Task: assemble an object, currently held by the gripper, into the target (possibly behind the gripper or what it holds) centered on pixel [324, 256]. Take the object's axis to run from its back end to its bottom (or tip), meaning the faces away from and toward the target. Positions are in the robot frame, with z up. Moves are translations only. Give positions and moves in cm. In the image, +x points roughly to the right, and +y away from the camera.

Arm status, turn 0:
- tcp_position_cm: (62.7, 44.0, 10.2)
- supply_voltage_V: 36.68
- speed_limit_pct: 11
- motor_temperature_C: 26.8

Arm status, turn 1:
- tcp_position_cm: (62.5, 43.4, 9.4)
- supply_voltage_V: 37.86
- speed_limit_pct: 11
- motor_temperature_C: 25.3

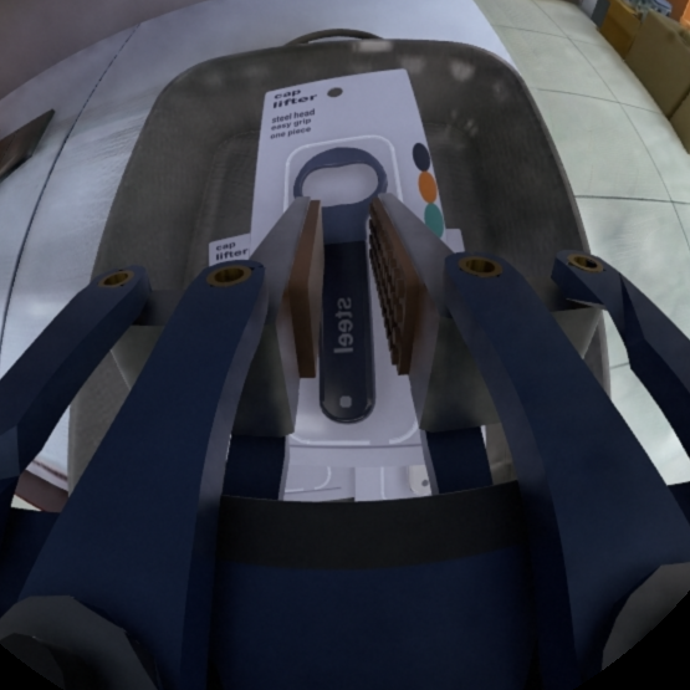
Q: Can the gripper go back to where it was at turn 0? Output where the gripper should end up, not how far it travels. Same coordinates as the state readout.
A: (62.7, 44.0, 10.2)

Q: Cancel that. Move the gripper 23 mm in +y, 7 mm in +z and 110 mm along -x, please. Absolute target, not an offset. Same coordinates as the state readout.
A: (51.5, 45.7, 10.1)

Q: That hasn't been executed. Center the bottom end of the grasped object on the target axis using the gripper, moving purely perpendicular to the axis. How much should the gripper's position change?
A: (-0.8, -0.5, 0.0)
